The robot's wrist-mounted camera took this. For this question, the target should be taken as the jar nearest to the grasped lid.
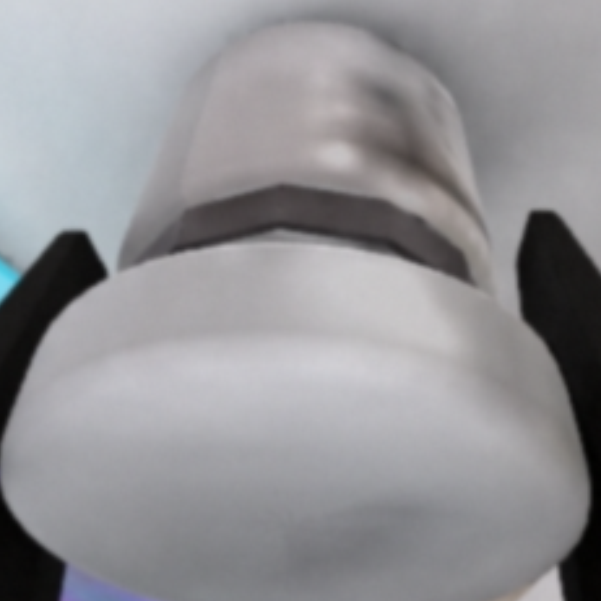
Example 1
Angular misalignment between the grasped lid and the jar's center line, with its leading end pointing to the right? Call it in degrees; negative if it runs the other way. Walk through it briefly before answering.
Leading end at [296, 419]
10 mm back along its center line: [290, 515]
If it were straight, that would be at [290, 512]
The difference has a component of 0.9 px to the right
At about 9.65 px/mm, that's 0.9 / 9.65 = 0.1 mm
Its rear end leans asin(0.1 / 10) = 1° that way, so its leading end points to the left
Final answer: -1
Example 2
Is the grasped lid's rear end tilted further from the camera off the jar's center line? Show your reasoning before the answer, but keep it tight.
If it were straight, the grasped lid would be seen about 58° from end-on
It's seen about 62° from end-on
Its rear end leans 62 - 58 = 4° further from the camera, so its leading end points nearer to the camera
Final answer: Yes
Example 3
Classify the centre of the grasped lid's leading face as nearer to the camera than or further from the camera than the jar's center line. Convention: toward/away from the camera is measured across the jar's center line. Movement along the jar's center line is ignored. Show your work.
Leading end at [296, 419], jar at [301, 363]
Gap along the axis ≈ 14.9 mm
Pushed straight on, it lands at [303, 312]
Its miss has a component of 51.3 px nearer to the camera
Scale that way ≈ 4.74 px/mm
Offset = 51.3 / 4.74 = 10.8 mm
Final answer: Nearer
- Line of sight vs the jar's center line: 55°
